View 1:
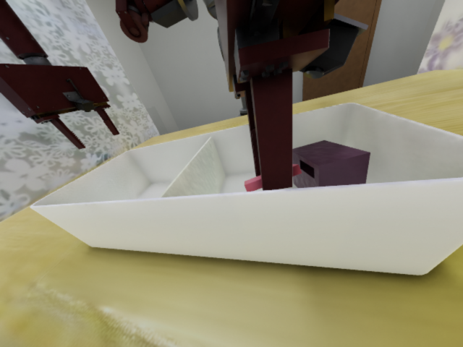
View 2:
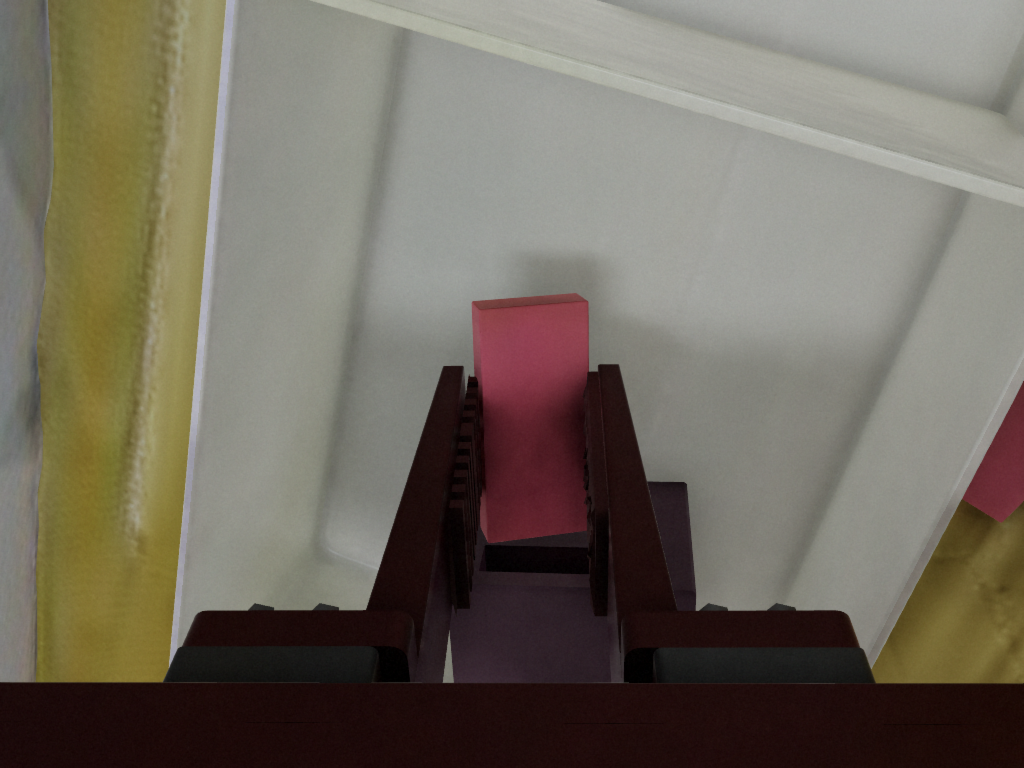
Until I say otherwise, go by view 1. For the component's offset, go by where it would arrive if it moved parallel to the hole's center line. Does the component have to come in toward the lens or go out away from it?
out

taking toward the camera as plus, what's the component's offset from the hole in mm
+1.1 mm

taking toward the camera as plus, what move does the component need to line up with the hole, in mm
-1.1 mm

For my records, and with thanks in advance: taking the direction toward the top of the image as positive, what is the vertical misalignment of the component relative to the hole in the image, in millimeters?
+2.8 mm

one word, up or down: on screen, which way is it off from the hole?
up

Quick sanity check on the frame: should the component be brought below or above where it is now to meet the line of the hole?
Below

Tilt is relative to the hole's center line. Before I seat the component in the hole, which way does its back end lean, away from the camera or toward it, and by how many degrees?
Away from the camera, by 4 degrees.

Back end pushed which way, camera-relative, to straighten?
Toward the camera.

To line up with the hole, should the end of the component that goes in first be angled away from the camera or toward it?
away

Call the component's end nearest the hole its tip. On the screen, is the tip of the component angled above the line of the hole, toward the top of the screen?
Yes

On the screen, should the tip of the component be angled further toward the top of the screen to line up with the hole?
No

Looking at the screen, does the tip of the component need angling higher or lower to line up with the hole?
Lower
